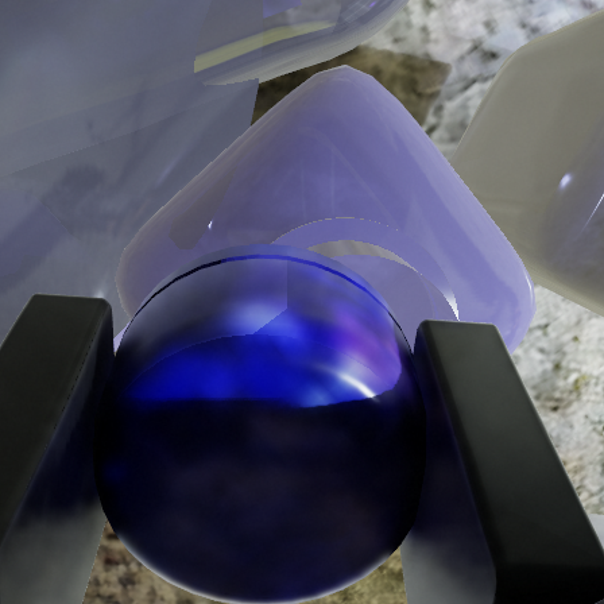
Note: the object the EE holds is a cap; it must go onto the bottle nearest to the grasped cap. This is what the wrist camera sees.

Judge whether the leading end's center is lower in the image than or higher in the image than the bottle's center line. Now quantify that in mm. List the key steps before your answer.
Leading end at (266, 383), bottle at (354, 367)
Gap along the axis ≈ 8.9 mm
Pushed straight on, it lands at (267, 363)
Its miss has a component of 4.6 px toward the top of the picture
Scale that way ≈ 8.41 px/mm
Offset = 4.6 / 8.41 = 0.5 mm
Final answer: 0.5 mm higher

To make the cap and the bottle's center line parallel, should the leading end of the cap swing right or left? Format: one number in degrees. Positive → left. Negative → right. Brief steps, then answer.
Leading end at (266, 383)
10 mm back along its center line: (263, 433)
If it were straight, that would be at (264, 411)
The difference has a component of 0.9 px left
At about 10.65 px/mm, that's 0.9 / 10.65 = 0.1 mm
Its tail end leans asin(0.1 / 10) = 1° that way, so its leading end points right
Final answer: 1

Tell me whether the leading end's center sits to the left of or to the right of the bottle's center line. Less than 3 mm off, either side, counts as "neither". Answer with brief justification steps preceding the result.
Leading end at (266, 383), bottle at (354, 367)
Gap along the axis ≈ 8.9 mm
Pushed straight on, it lands at (267, 363)
Its miss has a component of 87.2 px left
Scale that way ≈ 8.65 px/mm
Offset = 87.2 / 8.65 = 10.1 mm
Final answer: left

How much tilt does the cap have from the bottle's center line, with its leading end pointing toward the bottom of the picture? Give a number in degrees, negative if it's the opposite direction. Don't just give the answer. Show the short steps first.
Leading end at (266, 383)
10 mm back along its center line: (263, 433)
If it were straight, that would be at (264, 411)
The difference has a component of 23.8 px toward the bottom of the picture
At about 10.14 px/mm, that's 23.8 / 10.14 = 2.3 mm
Its tail end leans asin(2.3 / 10) = 13° that way, so its leading end points toward the top of the picture
Final answer: -13
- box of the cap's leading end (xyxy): [119, 242, 412, 501]
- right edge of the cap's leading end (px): (412, 383)
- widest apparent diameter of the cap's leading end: 293 px
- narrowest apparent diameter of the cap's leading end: 257 px
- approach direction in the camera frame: [-0.02, -0.27, 0.96]
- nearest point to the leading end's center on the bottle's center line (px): (361, 387)
